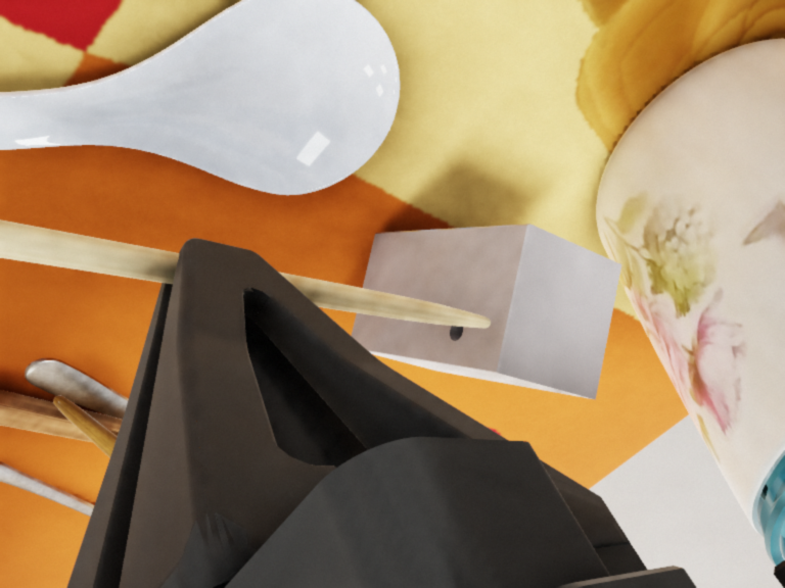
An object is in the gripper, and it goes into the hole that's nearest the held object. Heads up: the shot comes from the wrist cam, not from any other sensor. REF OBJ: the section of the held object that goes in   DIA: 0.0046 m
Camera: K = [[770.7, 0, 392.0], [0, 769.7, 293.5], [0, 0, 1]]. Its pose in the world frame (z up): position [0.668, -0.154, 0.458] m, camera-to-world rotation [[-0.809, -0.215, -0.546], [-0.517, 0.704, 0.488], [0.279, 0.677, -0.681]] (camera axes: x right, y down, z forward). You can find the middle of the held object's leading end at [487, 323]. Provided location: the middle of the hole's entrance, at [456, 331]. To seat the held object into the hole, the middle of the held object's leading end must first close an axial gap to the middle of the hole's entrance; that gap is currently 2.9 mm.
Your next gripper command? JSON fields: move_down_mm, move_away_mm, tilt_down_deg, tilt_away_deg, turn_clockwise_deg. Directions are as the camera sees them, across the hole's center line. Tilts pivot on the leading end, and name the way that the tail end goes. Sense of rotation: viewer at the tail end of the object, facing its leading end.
{"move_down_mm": 4.4, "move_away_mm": 13.9, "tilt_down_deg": -5, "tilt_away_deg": 9, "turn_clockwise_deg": 0}
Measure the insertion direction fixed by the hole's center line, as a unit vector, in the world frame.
[-1.00, 0.05, 0.00]
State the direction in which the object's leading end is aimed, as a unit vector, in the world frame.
[-0.98, 0.06, -0.18]
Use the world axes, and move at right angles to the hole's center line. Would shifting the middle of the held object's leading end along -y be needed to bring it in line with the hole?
No
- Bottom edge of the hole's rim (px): [453, 340]
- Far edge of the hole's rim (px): [450, 329]
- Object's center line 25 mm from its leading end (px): [417, 311]
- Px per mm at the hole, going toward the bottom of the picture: 3.8
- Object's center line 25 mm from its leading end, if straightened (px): [410, 297]
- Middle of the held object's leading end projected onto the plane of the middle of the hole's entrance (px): [495, 325]
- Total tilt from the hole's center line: 10°
